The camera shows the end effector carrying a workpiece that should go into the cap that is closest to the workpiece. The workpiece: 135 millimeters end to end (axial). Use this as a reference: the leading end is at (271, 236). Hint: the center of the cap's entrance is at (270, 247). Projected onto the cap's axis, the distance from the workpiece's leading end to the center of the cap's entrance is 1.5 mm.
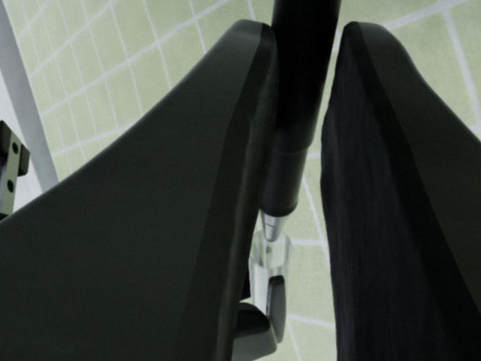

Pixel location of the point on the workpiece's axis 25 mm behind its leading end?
(281, 171)
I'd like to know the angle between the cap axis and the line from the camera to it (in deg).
25
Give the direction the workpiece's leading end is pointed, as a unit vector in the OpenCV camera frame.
[-0.08, 0.67, 0.73]
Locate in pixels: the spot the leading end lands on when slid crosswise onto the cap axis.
(270, 244)
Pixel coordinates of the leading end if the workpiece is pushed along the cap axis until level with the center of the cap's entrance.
(271, 239)
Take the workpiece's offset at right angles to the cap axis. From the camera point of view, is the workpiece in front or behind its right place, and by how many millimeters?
Behind, 2 mm
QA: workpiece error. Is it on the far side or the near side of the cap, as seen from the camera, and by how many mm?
Far side, 2 mm
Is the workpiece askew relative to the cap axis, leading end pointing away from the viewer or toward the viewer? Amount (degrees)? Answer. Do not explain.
1° toward
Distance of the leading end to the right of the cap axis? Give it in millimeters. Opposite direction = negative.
0
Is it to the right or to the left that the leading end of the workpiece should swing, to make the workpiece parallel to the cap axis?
right
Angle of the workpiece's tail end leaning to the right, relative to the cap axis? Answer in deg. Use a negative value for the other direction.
+4
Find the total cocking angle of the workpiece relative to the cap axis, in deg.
4
